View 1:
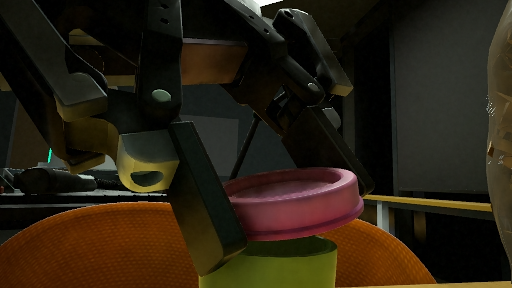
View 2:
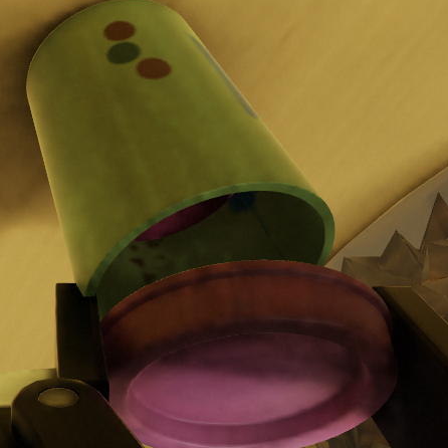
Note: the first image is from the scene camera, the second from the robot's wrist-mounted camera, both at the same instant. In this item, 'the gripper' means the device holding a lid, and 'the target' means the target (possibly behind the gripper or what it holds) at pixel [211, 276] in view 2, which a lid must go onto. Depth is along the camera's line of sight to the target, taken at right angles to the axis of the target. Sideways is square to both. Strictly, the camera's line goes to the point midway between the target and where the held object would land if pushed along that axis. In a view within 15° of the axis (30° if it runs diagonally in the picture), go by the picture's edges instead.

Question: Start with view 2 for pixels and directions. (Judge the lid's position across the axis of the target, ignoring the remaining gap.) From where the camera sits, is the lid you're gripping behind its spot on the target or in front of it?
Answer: Behind
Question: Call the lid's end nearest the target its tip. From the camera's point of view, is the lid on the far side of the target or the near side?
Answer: The far side
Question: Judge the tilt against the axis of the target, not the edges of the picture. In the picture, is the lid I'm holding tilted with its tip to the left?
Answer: No
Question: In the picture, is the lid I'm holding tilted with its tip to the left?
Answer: No
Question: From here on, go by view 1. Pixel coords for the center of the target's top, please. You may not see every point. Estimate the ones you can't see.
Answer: [267, 239]
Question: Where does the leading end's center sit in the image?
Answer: [283, 209]
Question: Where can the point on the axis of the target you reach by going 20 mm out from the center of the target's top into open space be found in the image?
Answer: [269, 178]
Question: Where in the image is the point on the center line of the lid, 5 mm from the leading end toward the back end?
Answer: [281, 194]
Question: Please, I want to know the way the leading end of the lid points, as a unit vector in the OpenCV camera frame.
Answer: [0.14, 0.99, 0.05]
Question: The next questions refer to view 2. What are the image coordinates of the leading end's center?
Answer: [238, 344]
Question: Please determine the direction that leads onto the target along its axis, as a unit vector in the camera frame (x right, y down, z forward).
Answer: [-0.26, -0.69, 0.67]
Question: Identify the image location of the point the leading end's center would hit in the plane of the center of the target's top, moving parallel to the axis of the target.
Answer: [214, 295]
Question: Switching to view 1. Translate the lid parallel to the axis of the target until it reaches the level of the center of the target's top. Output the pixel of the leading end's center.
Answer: [282, 242]
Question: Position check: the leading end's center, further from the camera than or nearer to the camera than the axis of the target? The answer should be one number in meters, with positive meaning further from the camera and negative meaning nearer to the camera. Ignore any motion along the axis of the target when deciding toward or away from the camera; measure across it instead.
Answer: -0.0036
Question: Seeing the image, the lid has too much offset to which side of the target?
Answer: The right
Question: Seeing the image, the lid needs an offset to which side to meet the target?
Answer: The left
